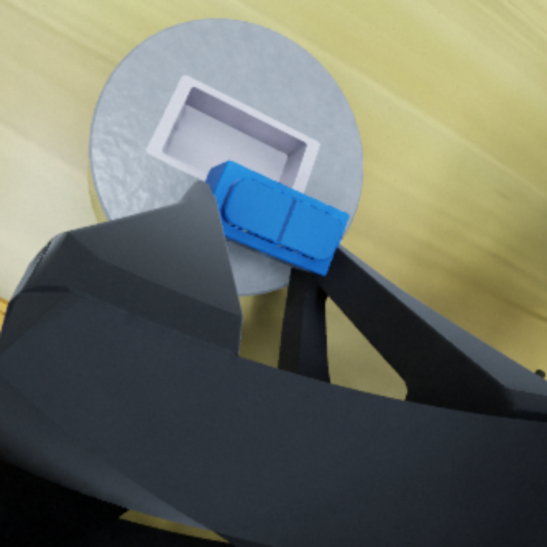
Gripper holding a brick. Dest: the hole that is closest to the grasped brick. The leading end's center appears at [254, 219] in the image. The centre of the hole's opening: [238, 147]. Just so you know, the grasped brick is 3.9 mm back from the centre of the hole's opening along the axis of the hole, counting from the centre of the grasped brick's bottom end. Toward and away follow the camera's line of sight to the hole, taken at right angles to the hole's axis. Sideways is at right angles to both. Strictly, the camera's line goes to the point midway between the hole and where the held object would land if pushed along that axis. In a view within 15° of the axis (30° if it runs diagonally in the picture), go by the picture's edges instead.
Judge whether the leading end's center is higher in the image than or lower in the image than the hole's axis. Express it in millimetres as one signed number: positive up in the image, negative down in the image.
-18.6
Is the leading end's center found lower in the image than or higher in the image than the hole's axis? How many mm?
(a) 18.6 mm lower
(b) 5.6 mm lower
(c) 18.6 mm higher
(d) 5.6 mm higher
a
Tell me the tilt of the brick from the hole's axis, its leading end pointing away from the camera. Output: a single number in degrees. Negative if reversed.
+6
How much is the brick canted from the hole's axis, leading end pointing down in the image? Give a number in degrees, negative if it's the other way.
-4
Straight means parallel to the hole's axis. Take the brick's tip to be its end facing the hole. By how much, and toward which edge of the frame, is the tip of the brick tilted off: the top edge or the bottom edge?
4° toward the top edge
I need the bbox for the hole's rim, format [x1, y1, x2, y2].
[160, 85, 308, 210]
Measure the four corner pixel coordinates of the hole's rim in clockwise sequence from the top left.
[192, 85], [308, 143], [284, 210], [160, 151]
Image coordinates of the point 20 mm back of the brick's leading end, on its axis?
[280, 220]
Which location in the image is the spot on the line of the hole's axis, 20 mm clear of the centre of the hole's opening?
[264, 127]
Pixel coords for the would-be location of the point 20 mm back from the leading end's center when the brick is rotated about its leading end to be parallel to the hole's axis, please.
[285, 209]
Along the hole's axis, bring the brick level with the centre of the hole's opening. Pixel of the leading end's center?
[249, 220]
